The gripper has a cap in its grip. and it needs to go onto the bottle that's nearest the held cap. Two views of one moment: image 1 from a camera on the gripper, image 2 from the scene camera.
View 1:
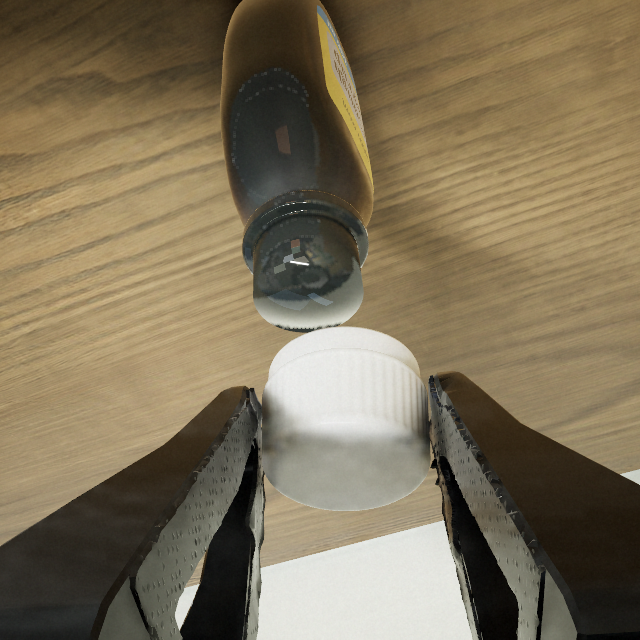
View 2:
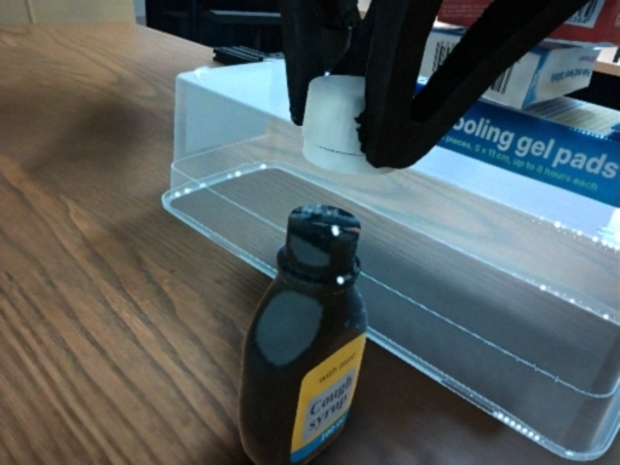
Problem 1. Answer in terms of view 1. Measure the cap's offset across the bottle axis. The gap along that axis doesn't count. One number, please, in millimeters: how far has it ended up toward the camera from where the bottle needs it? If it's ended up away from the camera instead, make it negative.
+2.4 mm
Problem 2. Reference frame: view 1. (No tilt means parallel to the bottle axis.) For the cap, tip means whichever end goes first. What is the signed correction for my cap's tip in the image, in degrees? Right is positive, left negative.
-3°
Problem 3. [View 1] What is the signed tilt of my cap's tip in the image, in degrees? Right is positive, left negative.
3°
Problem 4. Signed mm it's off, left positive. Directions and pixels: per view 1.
-5.9 mm
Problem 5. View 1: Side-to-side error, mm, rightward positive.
5.9 mm
